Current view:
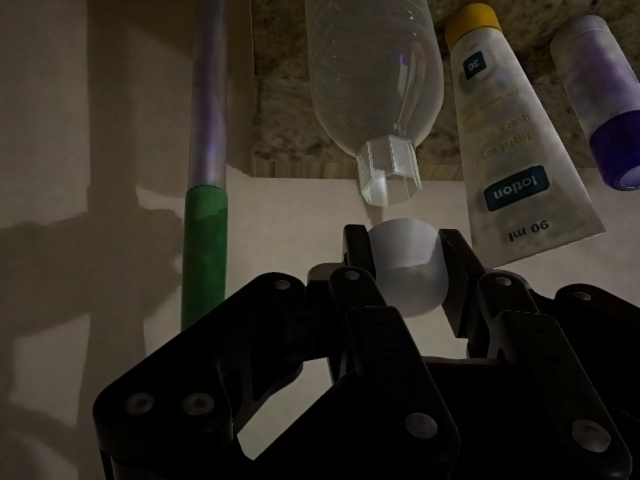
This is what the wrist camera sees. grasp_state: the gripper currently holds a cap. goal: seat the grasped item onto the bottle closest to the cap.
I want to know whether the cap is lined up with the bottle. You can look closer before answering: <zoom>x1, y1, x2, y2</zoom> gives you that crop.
<zoom>300, 80, 530, 310</zoom>
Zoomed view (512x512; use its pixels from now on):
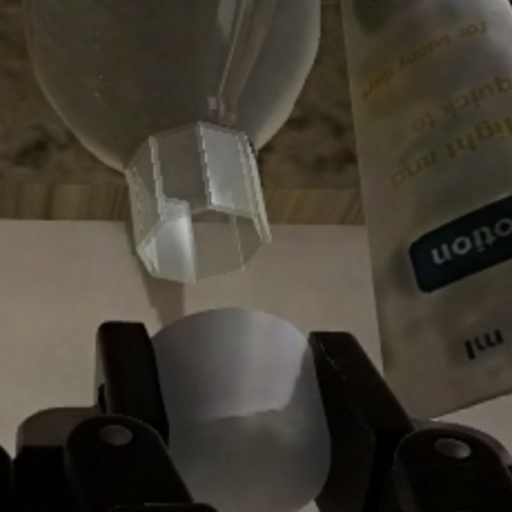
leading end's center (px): (222, 373)
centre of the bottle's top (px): (203, 246)
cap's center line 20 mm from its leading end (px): (237, 471)
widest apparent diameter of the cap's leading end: 183 px
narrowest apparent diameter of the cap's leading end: 125 px
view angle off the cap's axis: 46 degrees
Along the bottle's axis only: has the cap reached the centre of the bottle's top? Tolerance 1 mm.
no
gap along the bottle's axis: 26 mm
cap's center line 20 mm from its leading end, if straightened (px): (240, 489)
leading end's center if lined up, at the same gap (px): (223, 378)
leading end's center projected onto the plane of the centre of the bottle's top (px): (203, 240)
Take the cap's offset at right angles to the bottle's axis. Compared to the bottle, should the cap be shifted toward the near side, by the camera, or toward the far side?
Toward the far side, 2 mm.
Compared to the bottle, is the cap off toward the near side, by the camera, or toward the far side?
Toward the near side, 2 mm.
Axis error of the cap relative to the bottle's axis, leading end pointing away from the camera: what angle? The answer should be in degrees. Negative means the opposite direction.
15
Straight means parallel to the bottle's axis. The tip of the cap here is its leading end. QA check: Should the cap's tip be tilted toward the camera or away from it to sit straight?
The tip should be tilted 15° toward the camera.
